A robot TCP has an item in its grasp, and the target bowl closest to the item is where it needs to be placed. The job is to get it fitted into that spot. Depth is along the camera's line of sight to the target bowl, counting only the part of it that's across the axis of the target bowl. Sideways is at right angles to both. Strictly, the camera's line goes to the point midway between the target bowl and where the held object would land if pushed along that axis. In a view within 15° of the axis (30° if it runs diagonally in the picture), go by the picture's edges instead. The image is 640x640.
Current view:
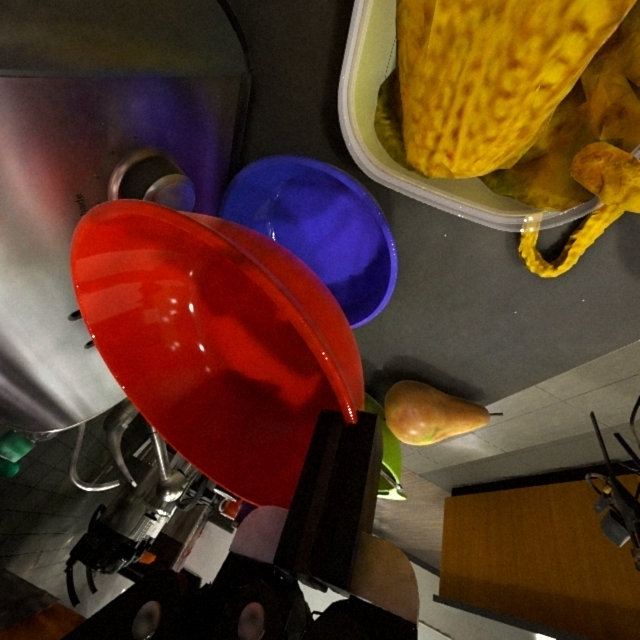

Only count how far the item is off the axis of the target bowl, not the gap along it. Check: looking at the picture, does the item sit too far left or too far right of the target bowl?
Too far right
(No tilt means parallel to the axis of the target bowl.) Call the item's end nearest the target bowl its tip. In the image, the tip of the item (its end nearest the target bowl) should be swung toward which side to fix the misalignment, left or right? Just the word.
left
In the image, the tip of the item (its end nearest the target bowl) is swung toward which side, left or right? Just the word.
right
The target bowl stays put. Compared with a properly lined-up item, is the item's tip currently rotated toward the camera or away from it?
The tip is rotated 7° away from the camera.
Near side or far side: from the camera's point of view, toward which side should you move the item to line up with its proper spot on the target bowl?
Far side
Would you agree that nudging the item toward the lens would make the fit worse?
Yes
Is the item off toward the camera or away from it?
toward
